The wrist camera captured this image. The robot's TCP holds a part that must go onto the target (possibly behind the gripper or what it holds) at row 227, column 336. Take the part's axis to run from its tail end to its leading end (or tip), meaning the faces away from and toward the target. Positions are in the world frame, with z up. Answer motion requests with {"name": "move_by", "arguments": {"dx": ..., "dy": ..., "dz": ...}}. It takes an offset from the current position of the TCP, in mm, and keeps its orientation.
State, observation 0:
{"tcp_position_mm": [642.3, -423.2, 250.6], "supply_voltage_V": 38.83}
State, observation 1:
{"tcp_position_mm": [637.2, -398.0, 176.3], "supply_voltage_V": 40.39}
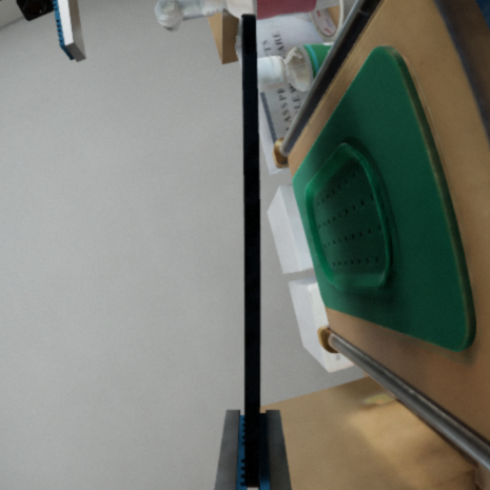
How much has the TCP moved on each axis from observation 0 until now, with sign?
[-5.1, 25.2, -74.3]
